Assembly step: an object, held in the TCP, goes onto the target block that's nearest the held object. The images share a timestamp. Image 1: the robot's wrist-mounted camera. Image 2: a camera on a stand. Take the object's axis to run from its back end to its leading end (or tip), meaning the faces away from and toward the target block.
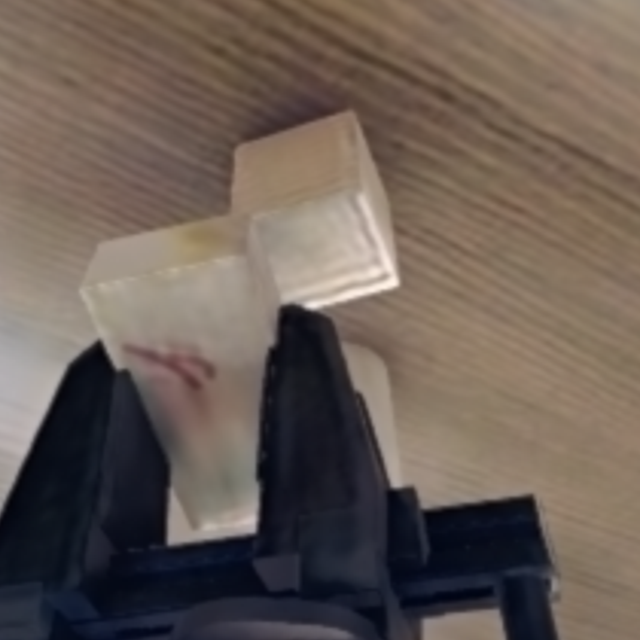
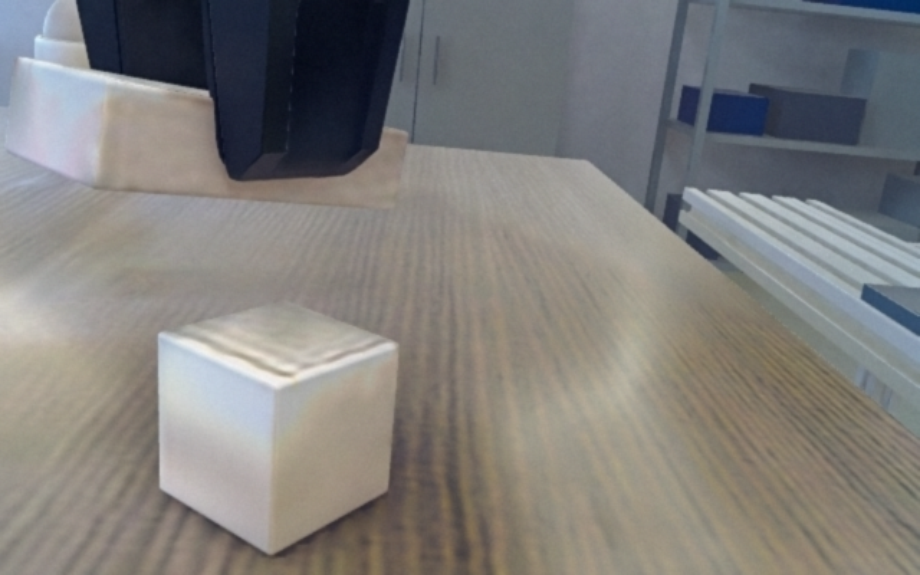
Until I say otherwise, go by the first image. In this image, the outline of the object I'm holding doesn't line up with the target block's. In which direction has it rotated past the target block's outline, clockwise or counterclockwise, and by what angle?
Clockwise, 5°.
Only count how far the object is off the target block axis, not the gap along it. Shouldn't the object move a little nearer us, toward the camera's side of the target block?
Yes
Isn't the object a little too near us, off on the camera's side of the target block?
No
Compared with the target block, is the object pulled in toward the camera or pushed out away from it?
Pushed out
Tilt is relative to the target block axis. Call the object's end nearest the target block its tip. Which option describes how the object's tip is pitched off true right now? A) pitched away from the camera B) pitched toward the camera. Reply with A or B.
A
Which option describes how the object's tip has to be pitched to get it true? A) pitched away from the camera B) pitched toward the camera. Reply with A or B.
B
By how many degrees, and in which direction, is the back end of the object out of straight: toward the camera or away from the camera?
8°, toward the camera
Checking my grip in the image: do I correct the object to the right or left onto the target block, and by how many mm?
Right, 17.9 mm
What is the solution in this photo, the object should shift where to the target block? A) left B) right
B
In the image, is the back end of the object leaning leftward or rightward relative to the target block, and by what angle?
Leftward, 2°
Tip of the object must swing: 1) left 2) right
1
